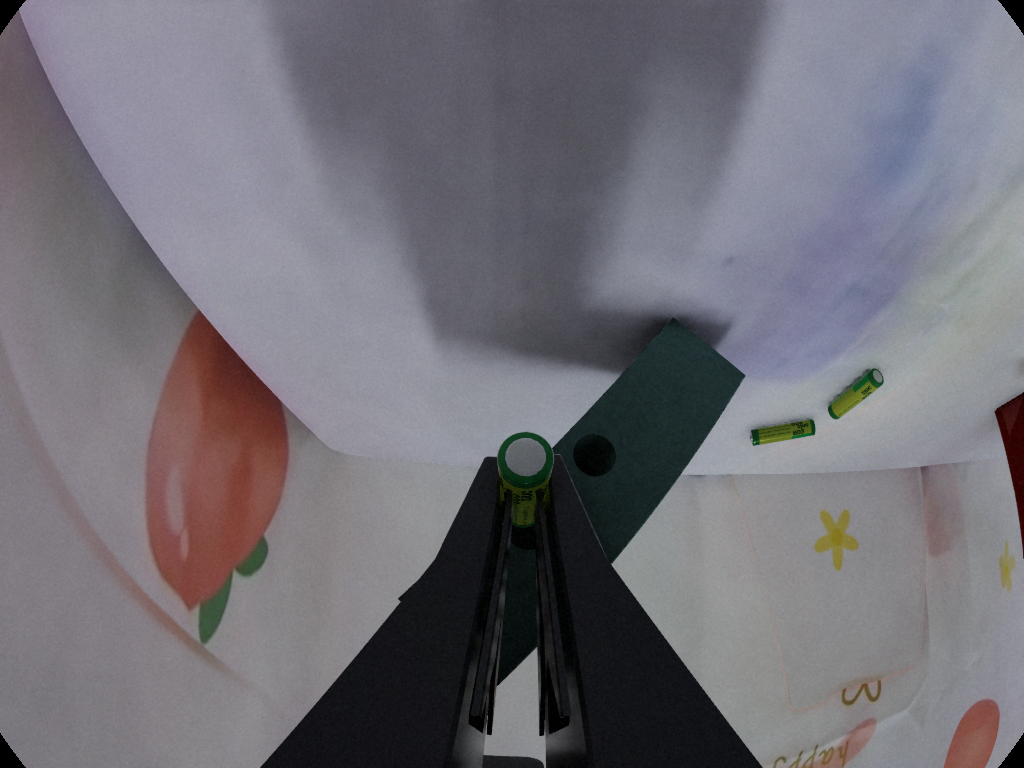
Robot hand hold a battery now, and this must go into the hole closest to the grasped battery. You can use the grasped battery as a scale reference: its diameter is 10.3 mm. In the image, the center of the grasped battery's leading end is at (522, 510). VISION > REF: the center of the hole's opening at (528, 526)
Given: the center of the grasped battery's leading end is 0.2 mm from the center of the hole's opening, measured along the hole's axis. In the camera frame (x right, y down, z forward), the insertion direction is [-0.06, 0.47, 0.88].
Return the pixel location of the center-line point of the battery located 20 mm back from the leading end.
(523, 491)
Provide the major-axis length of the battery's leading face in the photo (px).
37
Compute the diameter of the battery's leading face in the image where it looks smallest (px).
35
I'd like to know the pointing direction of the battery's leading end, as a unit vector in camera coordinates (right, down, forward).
[0.01, 0.50, 0.87]
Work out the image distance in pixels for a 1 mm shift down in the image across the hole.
3.6
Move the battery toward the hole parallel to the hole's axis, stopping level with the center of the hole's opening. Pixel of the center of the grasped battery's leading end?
(522, 510)
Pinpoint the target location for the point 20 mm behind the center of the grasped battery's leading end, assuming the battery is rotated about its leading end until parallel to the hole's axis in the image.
(529, 493)
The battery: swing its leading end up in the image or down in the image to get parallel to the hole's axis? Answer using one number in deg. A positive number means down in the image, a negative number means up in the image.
-1.4
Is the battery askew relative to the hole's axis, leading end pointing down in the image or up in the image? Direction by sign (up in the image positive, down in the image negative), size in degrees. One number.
-1.4
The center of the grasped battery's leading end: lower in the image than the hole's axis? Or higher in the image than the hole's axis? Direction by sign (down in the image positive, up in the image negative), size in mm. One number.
-4
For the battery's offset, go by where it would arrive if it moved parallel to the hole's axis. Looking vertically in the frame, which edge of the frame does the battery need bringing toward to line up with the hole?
The bottom edge
